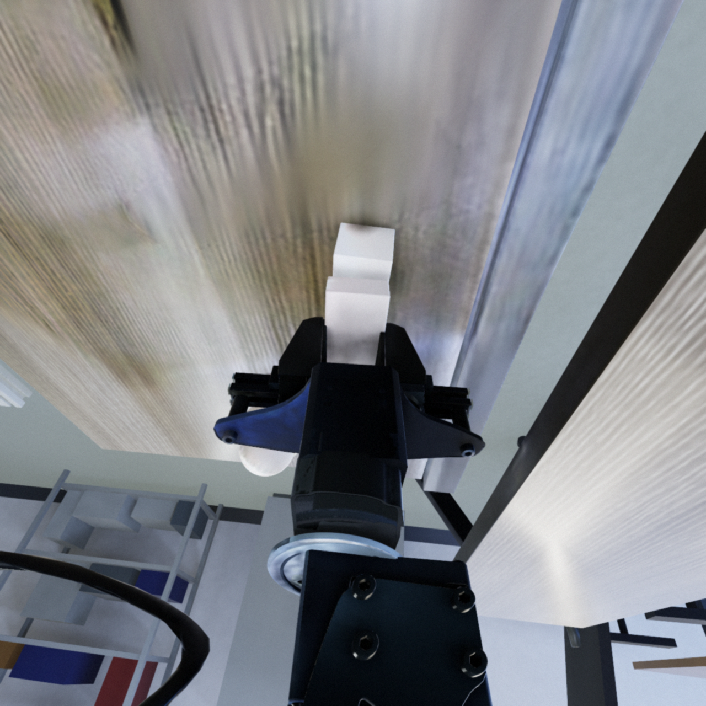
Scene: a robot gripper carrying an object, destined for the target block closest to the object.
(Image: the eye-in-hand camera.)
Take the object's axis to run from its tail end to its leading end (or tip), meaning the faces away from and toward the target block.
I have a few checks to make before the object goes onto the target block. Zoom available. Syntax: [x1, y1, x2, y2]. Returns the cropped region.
[290, 230, 500, 440]
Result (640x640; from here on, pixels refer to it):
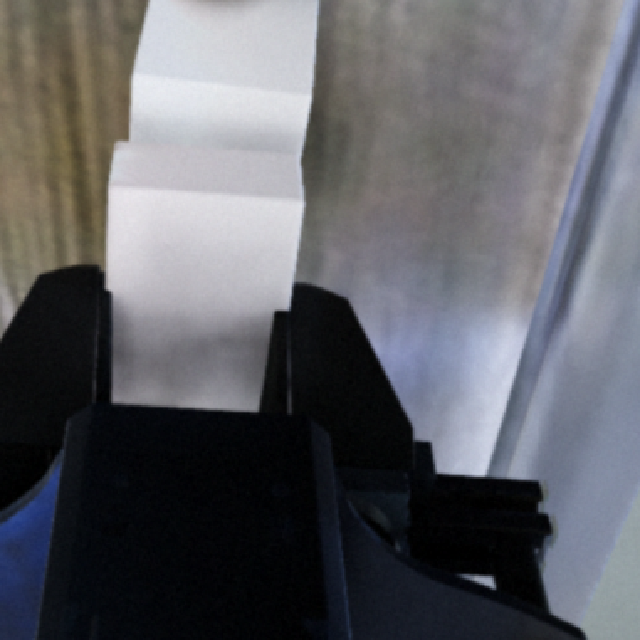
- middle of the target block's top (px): x=207, y=220
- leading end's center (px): x=194, y=300
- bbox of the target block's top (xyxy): [121, 75, 313, 337]
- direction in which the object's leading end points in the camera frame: [0.02, -0.62, 0.78]
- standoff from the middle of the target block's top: 19.8 mm
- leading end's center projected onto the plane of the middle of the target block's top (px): x=206, y=220
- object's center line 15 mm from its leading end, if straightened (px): x=185, y=367
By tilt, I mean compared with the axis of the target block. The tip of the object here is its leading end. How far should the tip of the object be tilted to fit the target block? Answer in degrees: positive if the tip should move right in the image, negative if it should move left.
+3.4°
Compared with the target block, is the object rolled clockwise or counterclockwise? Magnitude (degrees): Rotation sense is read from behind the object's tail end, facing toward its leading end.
counterclockwise, 1.5°
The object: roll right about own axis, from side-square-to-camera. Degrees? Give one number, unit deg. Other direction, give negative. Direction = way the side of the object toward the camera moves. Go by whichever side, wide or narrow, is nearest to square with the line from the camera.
2.1
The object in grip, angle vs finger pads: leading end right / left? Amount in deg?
left, 0.2°
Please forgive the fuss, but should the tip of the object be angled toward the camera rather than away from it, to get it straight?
Yes
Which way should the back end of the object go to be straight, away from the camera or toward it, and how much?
Away from the camera, 12.3 degrees.
